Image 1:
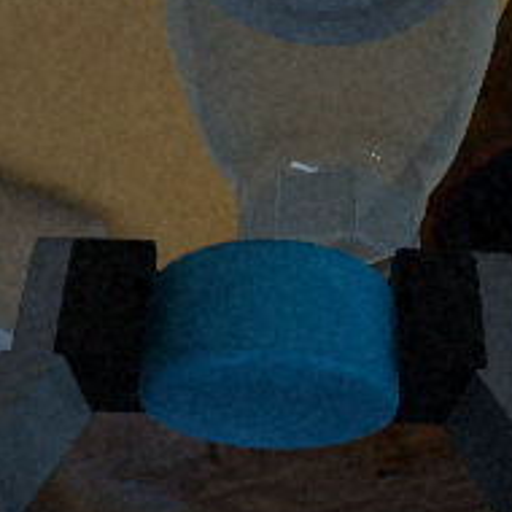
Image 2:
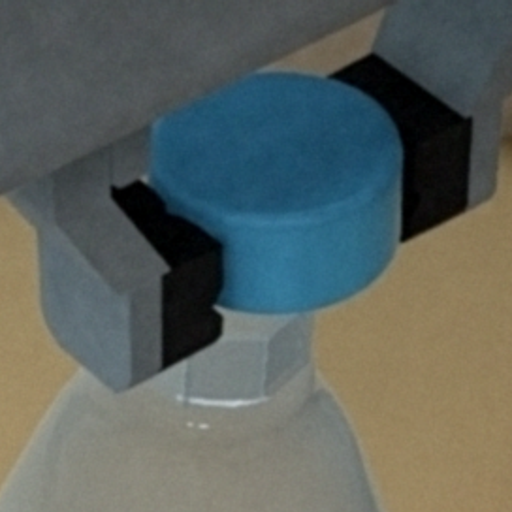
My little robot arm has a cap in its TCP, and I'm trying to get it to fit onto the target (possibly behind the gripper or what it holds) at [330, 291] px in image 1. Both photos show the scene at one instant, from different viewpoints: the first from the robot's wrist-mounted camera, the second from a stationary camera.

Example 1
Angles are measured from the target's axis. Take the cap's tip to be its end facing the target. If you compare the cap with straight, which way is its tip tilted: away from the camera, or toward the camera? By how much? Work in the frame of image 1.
Toward the camera, 7 degrees
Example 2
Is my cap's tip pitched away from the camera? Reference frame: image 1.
No.
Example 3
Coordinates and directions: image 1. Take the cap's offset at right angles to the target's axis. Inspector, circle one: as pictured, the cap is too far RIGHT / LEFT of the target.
Left
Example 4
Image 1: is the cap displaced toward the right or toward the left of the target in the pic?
toward the left
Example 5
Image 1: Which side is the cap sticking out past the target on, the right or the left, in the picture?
left
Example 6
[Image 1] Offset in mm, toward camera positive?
2.3 mm
